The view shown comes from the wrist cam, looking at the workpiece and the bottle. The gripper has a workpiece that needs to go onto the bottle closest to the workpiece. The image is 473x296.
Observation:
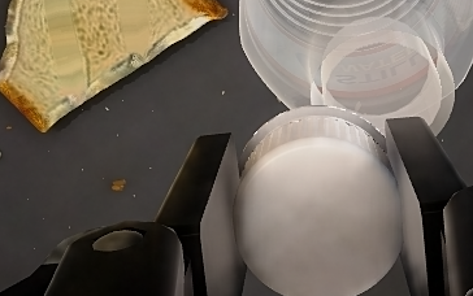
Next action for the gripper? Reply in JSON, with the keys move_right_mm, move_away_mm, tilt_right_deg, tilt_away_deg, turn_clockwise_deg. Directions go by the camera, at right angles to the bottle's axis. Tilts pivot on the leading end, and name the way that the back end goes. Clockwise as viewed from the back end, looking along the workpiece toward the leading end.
{"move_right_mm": 13.4, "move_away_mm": -4.5, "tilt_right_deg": -1, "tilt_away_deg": 13, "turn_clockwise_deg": 0}
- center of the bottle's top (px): x=382, y=96
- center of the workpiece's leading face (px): x=318, y=184
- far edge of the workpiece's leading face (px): x=330, y=261
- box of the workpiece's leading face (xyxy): [236, 104, 401, 262]
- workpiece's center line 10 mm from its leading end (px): x=318, y=207
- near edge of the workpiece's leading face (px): x=305, y=105
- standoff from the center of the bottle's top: 19.6 mm
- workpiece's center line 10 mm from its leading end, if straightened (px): x=320, y=221
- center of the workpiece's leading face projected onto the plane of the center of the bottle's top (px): x=315, y=127
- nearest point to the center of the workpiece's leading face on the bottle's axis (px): x=395, y=150
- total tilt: 13 degrees
